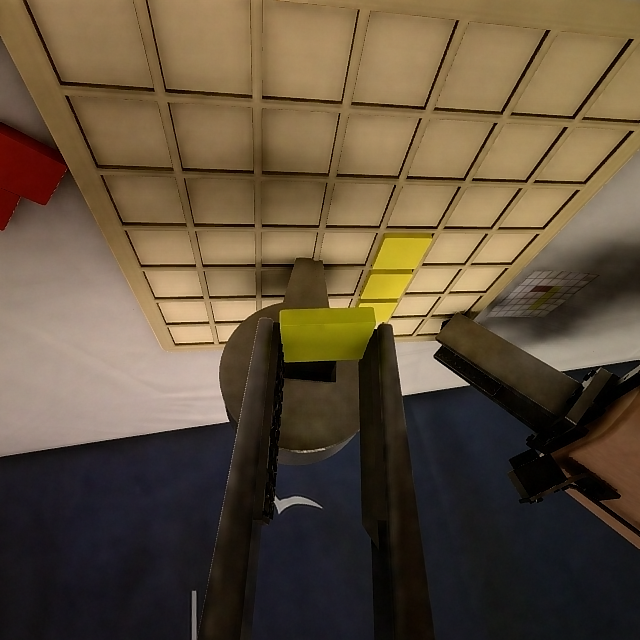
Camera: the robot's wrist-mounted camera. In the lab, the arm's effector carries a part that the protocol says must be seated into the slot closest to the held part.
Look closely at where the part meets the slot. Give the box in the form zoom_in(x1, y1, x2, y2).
zoom_in(210, 260, 460, 510)
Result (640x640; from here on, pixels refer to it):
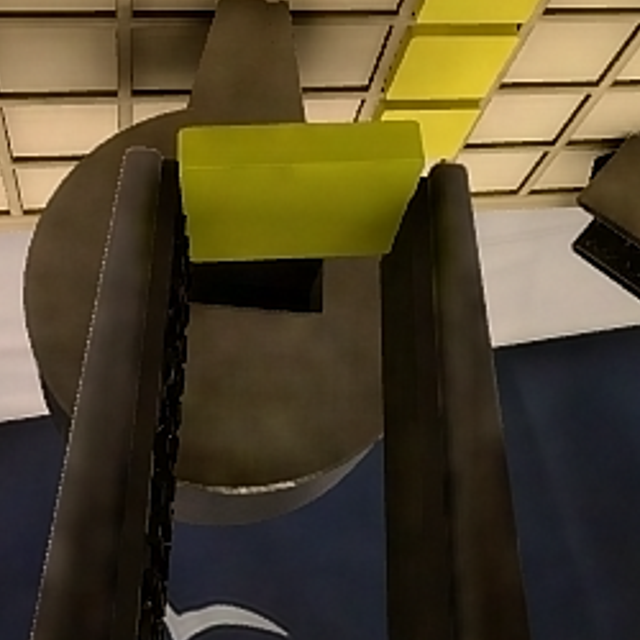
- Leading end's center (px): (289, 240)
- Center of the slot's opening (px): (235, 277)
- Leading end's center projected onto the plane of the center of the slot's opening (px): (248, 359)
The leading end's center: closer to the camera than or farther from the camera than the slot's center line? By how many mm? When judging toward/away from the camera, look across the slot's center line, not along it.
Closer, 13 mm
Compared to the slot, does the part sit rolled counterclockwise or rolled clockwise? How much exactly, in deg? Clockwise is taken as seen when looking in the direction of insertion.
Counterclockwise, 6 deg
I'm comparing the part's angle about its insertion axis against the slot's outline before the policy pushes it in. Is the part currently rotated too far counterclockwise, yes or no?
Yes.
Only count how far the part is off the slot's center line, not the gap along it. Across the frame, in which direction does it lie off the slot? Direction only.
right
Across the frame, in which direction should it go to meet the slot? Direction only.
left
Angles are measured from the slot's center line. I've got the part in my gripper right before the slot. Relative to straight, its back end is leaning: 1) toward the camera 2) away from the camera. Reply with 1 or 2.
1
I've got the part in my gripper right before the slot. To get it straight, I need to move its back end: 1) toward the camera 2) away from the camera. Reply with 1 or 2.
2
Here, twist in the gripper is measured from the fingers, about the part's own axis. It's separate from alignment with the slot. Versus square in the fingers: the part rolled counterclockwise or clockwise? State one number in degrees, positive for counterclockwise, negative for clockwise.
+6
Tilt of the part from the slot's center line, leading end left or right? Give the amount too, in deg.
Right, 5 deg
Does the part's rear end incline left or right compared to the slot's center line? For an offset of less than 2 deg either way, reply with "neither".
Left
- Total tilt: 6 deg
